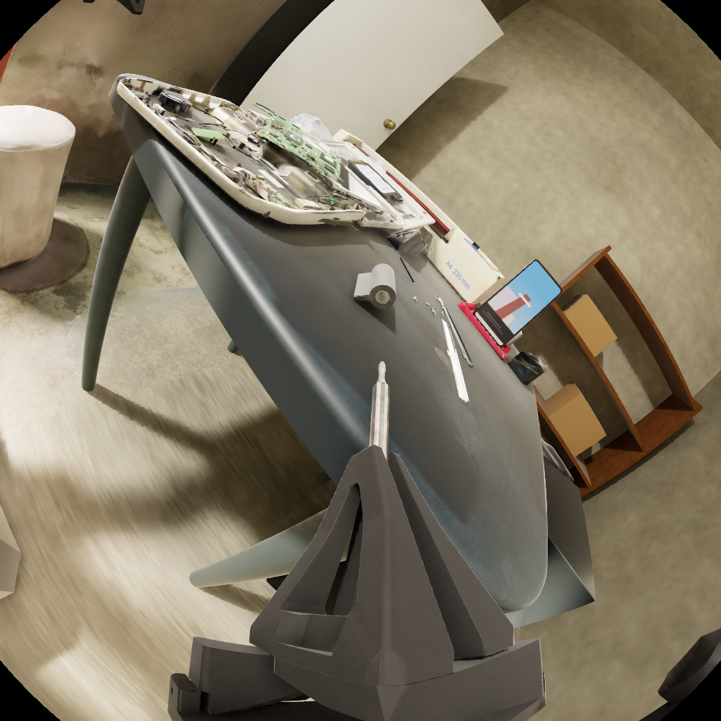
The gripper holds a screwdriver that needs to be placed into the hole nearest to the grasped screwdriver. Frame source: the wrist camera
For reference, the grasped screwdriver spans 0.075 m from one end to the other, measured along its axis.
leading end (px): (382, 362)
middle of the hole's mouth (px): (382, 297)
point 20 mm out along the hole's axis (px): (382, 309)
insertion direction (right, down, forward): [0.07, -0.57, 0.82]
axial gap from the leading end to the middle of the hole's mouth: 87.2 mm
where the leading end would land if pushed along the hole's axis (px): (383, 288)
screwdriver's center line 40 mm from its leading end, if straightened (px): (380, 426)
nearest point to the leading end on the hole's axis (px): (381, 373)
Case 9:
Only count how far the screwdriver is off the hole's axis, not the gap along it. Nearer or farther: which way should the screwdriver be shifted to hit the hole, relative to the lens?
Farther
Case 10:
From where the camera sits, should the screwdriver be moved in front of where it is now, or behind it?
behind
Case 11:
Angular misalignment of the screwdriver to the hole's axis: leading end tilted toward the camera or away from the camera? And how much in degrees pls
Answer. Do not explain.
toward, 12.3°
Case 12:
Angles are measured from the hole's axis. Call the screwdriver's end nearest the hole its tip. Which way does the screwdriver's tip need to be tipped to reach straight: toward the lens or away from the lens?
Away from the lens, by 12.3°.
